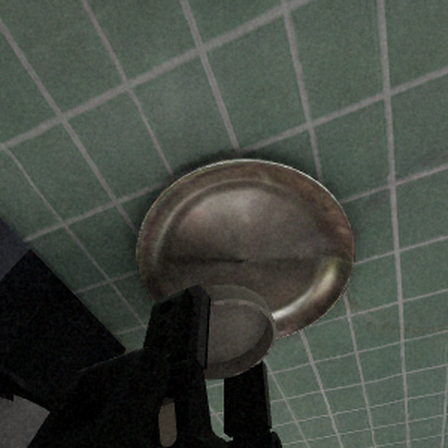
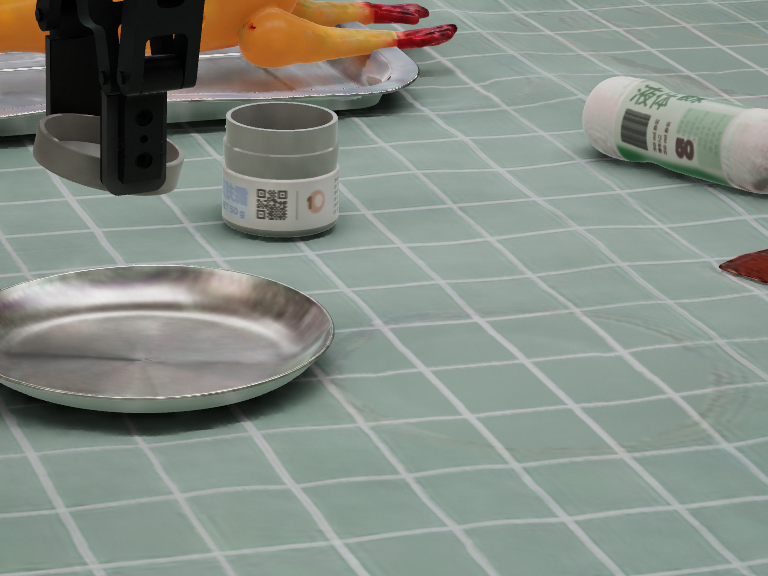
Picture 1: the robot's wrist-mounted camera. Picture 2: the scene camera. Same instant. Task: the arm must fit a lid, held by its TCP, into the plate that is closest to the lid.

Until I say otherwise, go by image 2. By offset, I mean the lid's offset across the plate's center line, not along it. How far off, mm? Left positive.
12.9 mm

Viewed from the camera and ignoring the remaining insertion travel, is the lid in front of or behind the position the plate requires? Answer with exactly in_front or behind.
behind

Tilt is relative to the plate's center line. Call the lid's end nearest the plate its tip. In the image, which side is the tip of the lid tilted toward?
Left

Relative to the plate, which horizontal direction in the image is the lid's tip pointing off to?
Left
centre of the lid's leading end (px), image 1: (218, 327)
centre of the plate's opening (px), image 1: (244, 272)
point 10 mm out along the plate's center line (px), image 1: (244, 281)
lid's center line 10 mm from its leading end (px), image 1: (222, 341)
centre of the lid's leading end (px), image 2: (104, 169)
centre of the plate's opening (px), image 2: (140, 330)
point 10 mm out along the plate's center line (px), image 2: (140, 304)
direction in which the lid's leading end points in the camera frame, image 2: [-0.25, 0.92, 0.30]
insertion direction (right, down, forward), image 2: [-0.03, 0.95, 0.32]
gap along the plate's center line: 57.8 mm
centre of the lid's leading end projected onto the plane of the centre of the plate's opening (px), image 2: (105, 322)
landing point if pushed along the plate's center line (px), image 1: (222, 262)

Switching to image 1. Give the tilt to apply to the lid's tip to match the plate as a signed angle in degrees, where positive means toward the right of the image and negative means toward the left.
+12.7°

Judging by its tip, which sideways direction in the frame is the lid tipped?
Left
